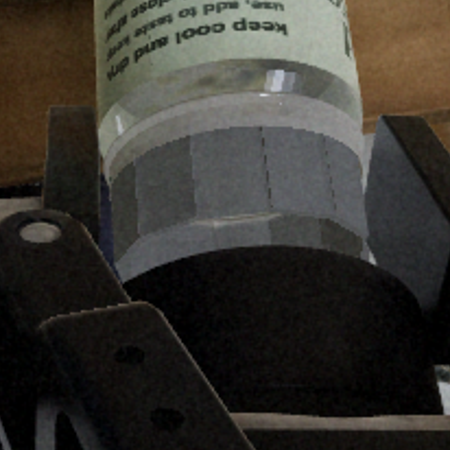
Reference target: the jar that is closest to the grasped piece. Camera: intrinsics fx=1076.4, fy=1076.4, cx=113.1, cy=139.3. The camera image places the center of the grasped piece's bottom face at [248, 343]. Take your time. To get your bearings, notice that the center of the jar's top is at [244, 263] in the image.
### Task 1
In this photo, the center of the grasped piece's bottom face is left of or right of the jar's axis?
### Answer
left
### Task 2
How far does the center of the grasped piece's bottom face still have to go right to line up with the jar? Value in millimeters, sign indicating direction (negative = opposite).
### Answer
0.8
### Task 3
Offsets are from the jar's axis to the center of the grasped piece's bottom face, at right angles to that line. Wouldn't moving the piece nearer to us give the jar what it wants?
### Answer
No
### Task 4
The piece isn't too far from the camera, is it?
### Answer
No, it isn't.
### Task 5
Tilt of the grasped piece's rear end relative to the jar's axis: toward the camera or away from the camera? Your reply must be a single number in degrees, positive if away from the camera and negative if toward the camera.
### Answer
-11.8
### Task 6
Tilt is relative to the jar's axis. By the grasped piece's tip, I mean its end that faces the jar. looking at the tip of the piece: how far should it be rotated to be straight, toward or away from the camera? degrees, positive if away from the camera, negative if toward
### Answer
-11.8°
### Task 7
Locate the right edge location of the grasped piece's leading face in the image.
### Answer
[423, 326]
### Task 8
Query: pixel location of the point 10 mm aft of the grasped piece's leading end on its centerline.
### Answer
[255, 408]
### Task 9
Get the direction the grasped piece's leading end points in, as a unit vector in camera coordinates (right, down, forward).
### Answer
[-0.02, -0.76, 0.65]
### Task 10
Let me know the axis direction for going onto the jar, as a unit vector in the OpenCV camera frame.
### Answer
[-0.05, -0.88, 0.48]
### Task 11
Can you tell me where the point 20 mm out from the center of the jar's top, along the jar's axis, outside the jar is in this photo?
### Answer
[257, 381]
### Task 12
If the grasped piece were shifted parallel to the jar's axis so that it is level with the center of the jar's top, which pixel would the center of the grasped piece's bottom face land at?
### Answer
[233, 213]
